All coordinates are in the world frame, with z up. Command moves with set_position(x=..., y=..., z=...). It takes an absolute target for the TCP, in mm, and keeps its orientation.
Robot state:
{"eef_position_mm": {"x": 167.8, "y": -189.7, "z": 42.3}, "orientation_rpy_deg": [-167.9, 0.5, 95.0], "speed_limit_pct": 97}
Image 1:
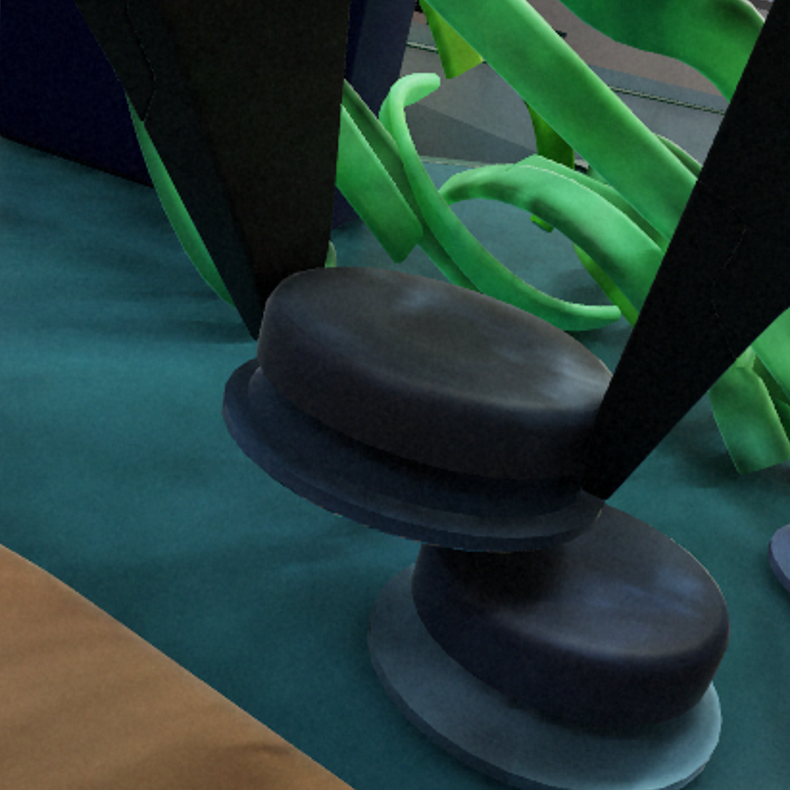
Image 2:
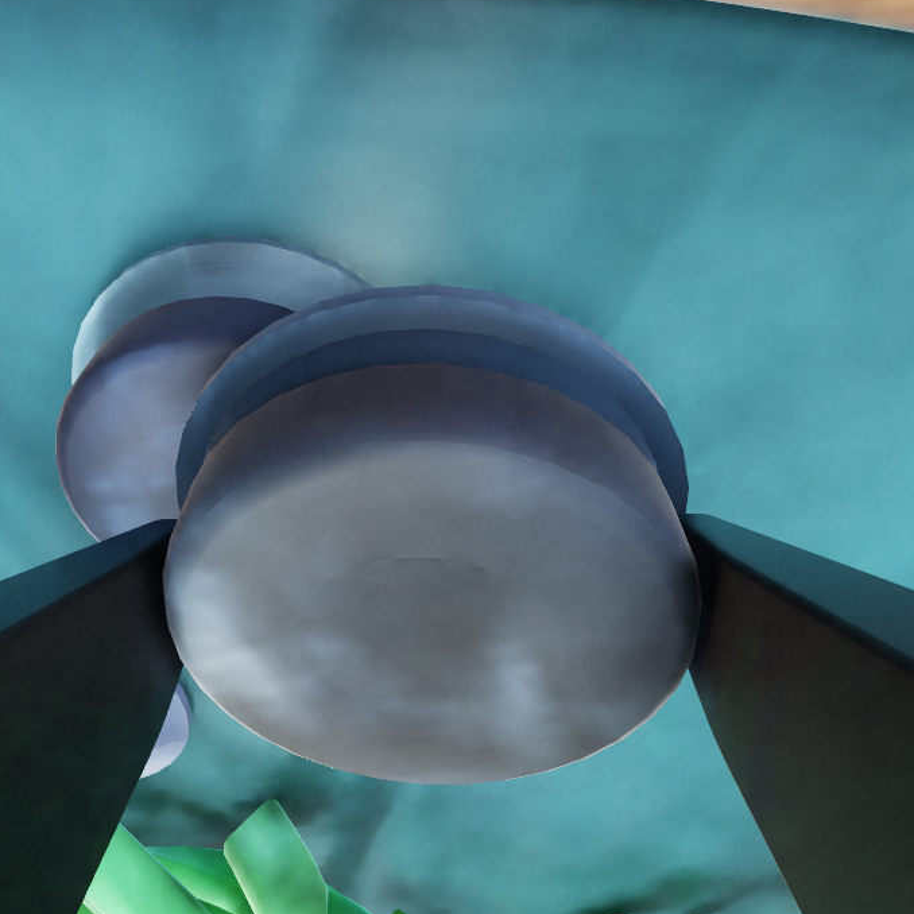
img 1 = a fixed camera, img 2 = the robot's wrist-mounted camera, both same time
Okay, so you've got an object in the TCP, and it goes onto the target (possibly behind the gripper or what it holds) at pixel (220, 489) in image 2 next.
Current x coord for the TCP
167.8 mm
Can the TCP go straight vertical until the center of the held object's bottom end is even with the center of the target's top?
set_position(x=167.8, y=-189.7, z=33.6)
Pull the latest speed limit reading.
97%
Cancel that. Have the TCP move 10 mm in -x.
set_position(x=157.8, y=-189.7, z=42.3)
